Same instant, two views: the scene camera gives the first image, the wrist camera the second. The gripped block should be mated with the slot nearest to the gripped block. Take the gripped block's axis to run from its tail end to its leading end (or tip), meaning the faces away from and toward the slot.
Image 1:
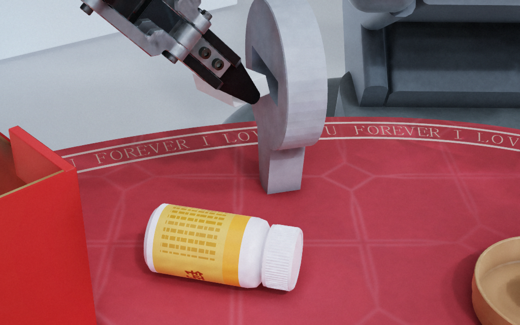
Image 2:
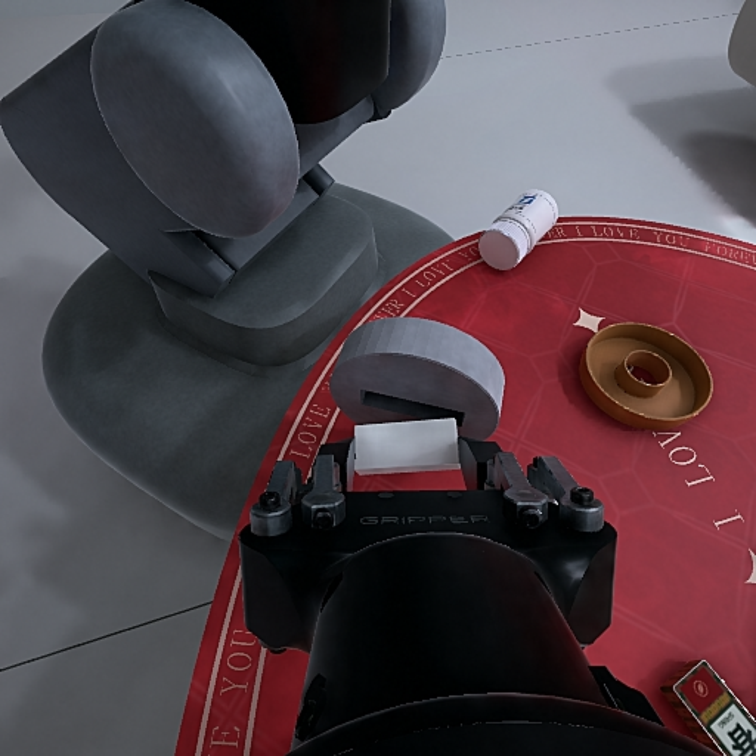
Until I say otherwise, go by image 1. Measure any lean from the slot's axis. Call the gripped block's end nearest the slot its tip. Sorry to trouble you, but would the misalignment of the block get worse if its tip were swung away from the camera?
Yes

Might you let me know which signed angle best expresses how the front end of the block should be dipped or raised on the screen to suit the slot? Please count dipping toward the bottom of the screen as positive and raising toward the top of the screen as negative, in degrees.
+15°

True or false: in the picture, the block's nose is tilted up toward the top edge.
True

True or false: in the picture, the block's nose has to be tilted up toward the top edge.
False

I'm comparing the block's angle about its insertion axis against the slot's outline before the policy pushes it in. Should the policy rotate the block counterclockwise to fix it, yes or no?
No.
